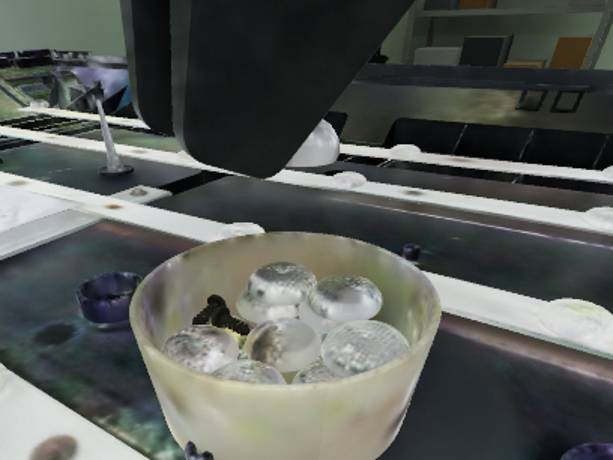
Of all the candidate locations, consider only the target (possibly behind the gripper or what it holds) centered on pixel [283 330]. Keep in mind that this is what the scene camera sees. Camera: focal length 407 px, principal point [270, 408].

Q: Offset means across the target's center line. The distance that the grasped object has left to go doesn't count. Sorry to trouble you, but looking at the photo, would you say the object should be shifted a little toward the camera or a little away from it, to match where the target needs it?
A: away
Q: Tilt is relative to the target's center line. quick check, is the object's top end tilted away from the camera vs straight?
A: yes
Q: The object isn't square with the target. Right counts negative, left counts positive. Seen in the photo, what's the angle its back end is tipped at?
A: -5°
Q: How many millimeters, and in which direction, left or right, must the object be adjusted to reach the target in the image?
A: 0.6 mm, right
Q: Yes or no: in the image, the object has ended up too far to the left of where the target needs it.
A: Yes
